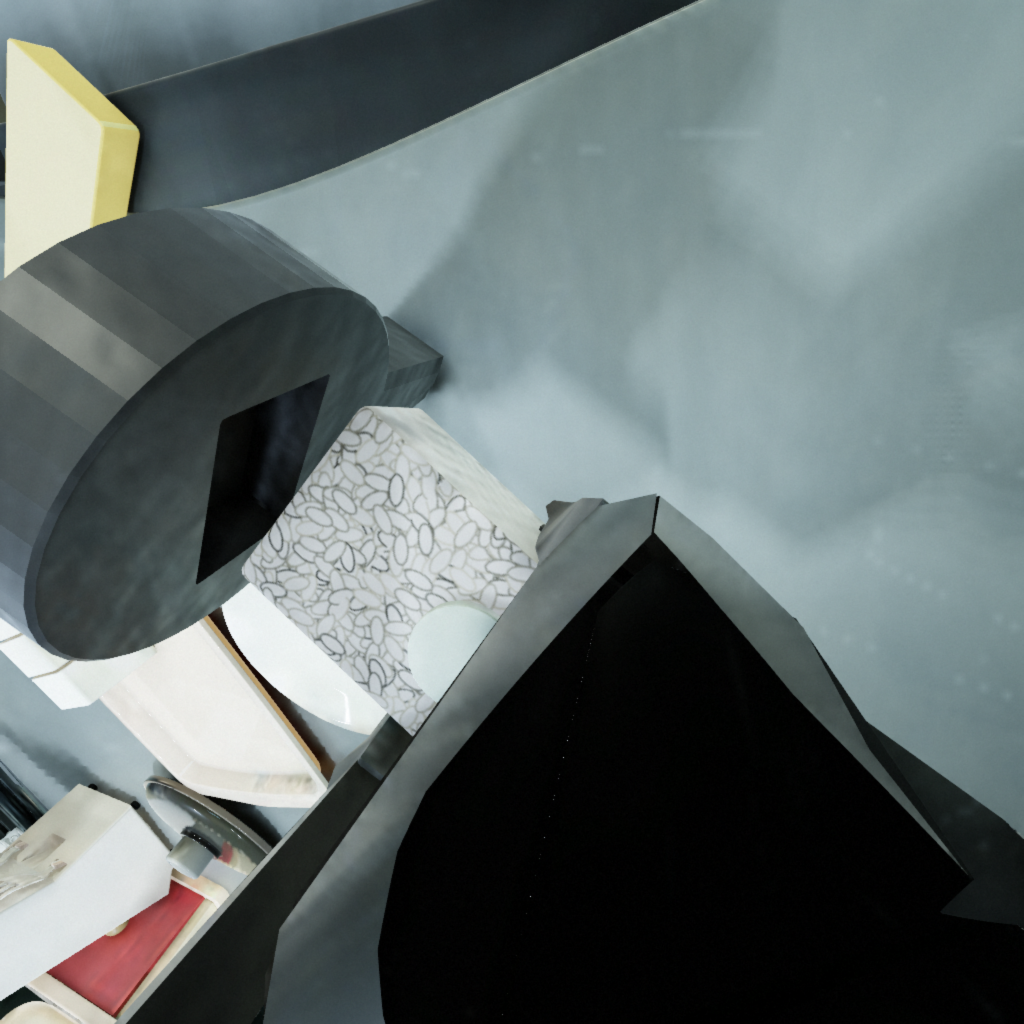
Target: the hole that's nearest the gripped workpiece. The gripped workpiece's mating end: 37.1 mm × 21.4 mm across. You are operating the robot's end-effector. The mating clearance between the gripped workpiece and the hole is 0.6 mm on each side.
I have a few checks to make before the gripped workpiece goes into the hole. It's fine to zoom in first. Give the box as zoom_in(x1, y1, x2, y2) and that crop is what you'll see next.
zoom_in(100, 200, 600, 700)
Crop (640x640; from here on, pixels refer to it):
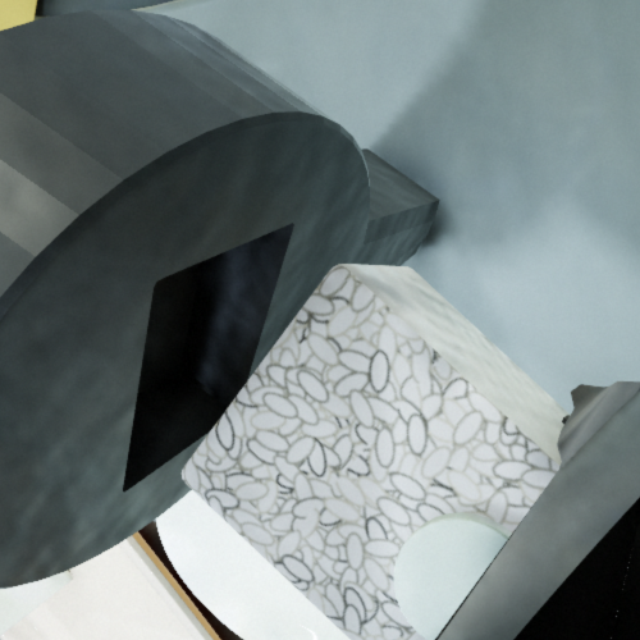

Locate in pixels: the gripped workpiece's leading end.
(297, 362)

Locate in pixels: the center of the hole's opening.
(206, 362)

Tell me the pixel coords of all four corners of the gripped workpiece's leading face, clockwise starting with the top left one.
(336, 257), (406, 262), (269, 437), (174, 476)

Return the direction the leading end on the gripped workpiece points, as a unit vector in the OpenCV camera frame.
[-0.73, -0.68, 0.03]

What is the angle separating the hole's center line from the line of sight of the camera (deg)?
66.9°

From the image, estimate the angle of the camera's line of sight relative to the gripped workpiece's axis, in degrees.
72.2°

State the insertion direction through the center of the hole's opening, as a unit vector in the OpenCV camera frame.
[-0.82, -0.58, 0.00]

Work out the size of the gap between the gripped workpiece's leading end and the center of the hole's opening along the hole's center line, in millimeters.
8.8 mm

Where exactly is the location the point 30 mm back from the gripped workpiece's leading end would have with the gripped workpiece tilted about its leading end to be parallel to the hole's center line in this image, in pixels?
(473, 487)

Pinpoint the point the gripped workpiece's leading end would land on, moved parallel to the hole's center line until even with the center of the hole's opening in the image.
(245, 326)

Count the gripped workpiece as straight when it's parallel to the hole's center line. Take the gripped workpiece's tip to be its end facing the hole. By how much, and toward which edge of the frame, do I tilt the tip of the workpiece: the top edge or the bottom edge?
7.6° toward the bottom edge

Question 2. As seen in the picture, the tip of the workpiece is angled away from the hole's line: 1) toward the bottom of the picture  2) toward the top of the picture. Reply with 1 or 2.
2

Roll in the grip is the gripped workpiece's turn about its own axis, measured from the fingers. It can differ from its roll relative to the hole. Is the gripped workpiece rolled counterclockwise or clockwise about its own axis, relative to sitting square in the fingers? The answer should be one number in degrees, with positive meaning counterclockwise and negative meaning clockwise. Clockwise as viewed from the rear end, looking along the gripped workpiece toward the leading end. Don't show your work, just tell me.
-5.6

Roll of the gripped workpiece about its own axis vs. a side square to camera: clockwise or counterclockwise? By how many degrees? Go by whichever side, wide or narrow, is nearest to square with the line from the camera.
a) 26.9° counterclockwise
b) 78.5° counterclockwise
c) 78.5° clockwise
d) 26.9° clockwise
a

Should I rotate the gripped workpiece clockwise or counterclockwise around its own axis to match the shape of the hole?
Counterclockwise

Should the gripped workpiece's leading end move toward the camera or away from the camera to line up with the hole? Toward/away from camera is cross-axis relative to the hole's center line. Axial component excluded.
Toward
